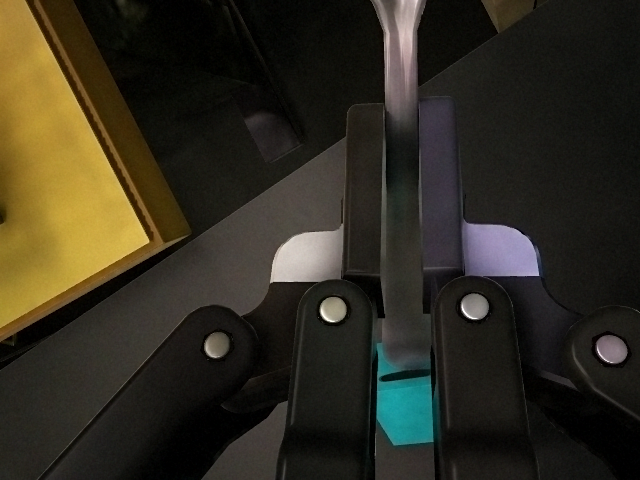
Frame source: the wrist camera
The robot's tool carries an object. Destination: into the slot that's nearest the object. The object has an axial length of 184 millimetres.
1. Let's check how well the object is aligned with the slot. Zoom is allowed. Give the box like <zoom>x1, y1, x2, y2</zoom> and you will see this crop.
<zoom>290, 260, 450, 420</zoom>
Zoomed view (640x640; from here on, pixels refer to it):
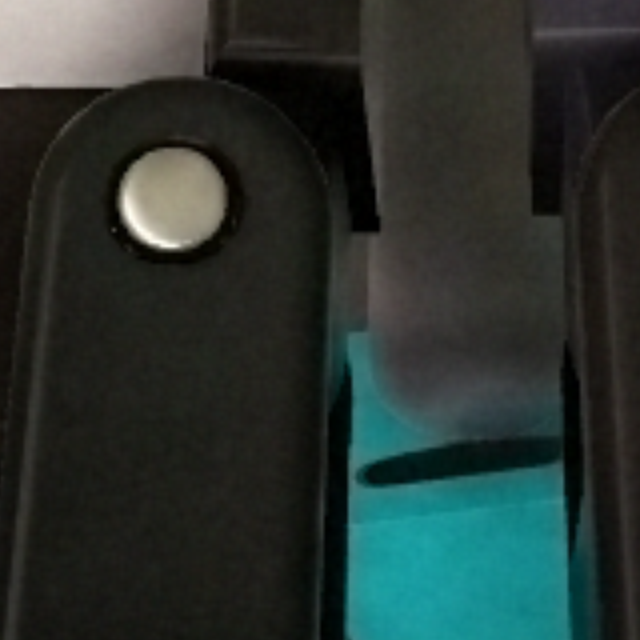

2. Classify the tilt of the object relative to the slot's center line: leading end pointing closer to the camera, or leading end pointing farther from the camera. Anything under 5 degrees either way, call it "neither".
farther

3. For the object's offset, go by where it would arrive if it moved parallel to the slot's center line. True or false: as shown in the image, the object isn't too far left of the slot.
True

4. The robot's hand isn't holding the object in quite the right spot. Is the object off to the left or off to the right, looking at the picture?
It's off to the right.

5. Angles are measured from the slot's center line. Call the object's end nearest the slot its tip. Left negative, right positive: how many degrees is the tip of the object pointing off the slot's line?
-12.3°

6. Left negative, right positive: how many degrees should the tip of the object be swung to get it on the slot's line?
12.3°

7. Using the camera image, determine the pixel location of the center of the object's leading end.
(473, 432)

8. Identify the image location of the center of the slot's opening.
(462, 459)

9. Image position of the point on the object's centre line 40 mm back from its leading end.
(456, 119)

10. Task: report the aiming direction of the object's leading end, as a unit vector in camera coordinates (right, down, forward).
[0.13, 0.67, 0.73]

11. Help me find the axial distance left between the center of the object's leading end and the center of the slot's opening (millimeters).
3.2 mm

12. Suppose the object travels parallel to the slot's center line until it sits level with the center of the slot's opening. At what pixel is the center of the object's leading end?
(485, 455)

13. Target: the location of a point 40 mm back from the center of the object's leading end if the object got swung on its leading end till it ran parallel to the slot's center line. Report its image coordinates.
(302, 103)
